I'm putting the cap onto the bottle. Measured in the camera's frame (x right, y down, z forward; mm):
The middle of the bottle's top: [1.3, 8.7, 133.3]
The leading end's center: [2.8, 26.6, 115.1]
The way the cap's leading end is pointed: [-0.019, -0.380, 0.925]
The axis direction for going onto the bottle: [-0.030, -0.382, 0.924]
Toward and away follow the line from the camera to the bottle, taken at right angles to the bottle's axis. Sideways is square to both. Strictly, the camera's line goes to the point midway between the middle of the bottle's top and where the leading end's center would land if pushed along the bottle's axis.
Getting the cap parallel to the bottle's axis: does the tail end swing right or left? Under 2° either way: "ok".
ok

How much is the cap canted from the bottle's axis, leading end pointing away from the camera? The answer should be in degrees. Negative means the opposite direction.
0.2

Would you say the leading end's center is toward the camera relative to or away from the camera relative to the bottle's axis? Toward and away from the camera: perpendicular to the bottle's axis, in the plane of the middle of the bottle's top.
Away

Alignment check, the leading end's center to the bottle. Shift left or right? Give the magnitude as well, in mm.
0.0 mm
